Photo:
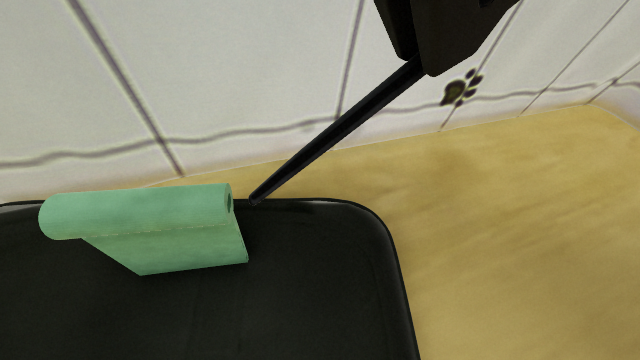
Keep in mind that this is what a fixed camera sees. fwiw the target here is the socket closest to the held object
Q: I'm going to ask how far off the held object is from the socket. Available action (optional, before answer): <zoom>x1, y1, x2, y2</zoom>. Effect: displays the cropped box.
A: <zoom>180, 130, 340, 290</zoom>
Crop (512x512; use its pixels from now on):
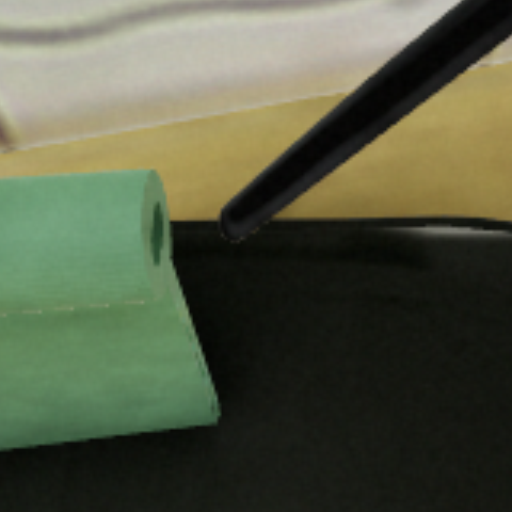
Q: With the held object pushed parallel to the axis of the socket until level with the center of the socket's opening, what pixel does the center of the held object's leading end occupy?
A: [146, 237]
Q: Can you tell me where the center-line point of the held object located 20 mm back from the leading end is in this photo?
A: [381, 104]
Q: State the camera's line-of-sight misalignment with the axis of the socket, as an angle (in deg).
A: 78
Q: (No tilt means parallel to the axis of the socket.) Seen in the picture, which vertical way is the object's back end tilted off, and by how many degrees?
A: Up, 32°
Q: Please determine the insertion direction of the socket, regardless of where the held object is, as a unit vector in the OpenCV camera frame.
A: [-0.98, 0.07, -0.18]
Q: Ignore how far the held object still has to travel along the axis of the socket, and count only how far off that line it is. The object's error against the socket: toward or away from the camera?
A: Toward
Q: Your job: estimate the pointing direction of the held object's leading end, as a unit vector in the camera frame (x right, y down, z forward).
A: [-0.79, 0.60, 0.15]
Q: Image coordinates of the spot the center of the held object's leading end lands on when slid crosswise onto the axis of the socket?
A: [228, 228]
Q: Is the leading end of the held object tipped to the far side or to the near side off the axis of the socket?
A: far side
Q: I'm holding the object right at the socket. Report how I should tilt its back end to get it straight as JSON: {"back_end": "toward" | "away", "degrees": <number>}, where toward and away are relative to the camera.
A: {"back_end": "away", "degrees": 23}
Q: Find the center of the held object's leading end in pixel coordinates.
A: [222, 231]
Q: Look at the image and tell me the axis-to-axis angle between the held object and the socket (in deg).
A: 38
